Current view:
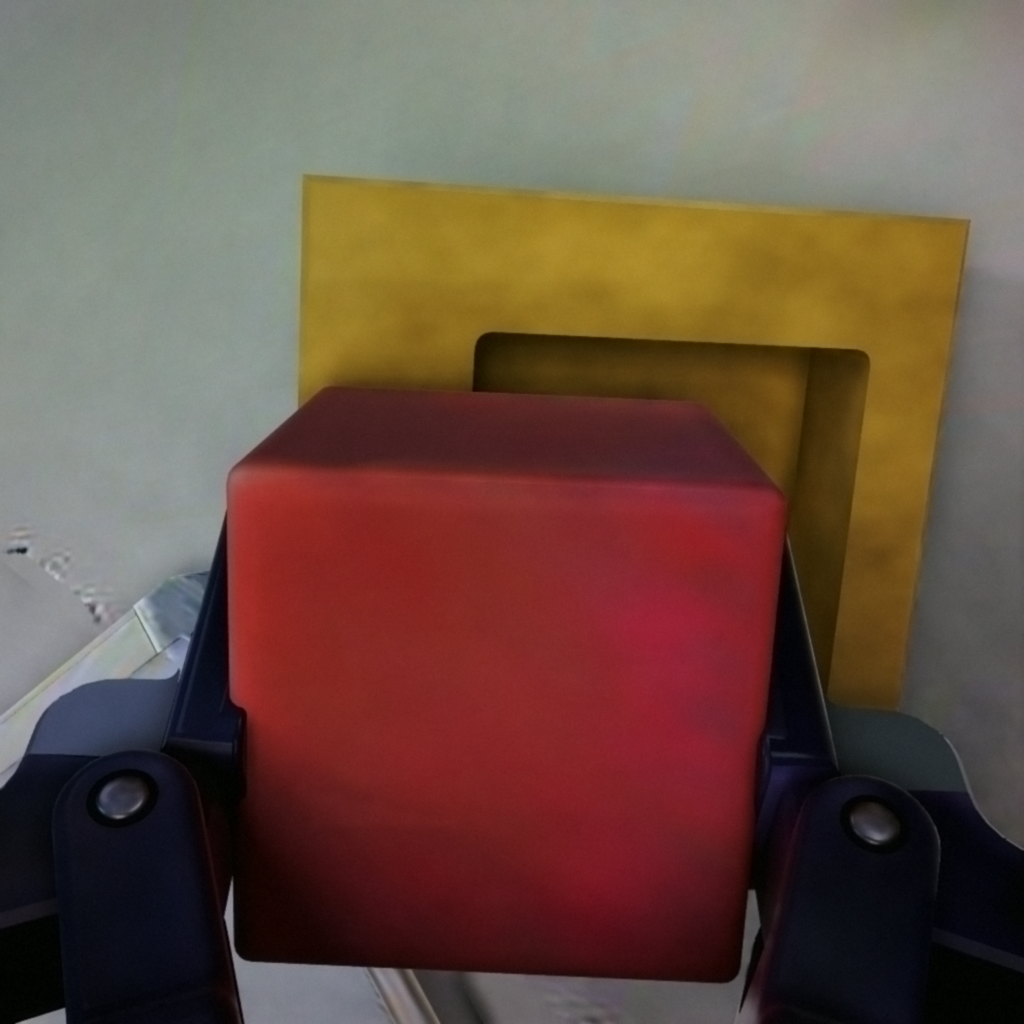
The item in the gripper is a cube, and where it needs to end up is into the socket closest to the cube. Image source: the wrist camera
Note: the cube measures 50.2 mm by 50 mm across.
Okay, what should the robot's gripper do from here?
Swing the cube's back end 10° to the right, pivoting on its leading end. Shift the cube 23 mm to the right and 2 mm toward the top of the picture. Then push it straight in.
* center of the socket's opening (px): (660, 540)
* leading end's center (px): (506, 579)
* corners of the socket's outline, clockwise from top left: (475, 331), (872, 350), (823, 723), (454, 726)
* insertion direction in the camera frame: [-0.16, -0.24, 0.96]
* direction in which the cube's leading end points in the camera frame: [0.01, -0.25, 0.97]
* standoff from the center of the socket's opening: 7 mm
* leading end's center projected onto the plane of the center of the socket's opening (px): (498, 564)
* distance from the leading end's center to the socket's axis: 23 mm
